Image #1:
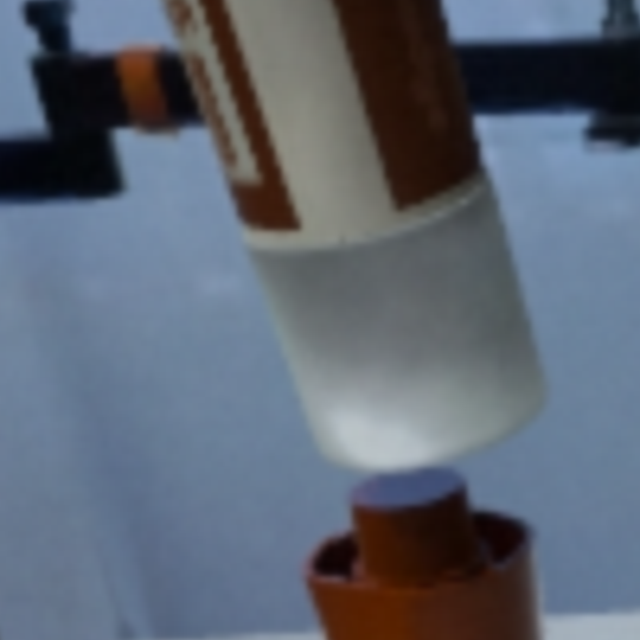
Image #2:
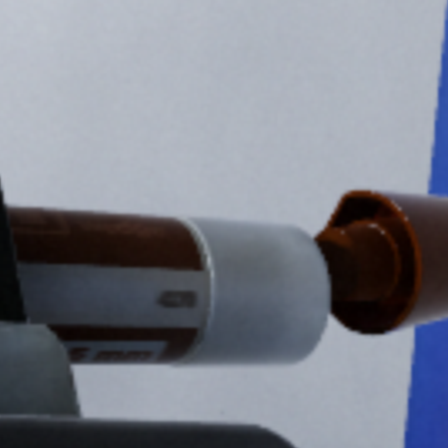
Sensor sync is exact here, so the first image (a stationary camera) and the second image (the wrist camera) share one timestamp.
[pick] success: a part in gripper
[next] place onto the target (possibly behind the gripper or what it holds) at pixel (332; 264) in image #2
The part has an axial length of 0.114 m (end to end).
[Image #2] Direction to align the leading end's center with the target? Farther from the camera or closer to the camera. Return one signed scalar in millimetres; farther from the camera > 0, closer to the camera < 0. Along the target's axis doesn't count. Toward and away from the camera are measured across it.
-3.0
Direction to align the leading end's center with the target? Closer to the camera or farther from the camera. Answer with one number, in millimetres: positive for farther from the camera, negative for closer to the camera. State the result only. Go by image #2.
-3.0
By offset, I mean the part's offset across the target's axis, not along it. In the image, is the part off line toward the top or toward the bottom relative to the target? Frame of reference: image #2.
Toward the bottom
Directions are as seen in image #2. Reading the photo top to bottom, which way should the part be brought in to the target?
Toward the top
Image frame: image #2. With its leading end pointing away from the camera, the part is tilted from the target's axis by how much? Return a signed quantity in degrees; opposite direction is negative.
-4
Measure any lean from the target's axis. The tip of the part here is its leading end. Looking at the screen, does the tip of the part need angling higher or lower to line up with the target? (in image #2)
Higher
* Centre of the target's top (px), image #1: (406, 487)
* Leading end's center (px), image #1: (434, 420)
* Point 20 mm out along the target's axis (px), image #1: (350, 221)
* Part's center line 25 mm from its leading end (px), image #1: (325, 70)
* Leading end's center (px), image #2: (284, 294)
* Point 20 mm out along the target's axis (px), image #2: (204, 274)
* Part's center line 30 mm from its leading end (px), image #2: (67, 286)
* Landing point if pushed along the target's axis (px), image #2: (318, 290)
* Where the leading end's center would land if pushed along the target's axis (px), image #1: (449, 493)
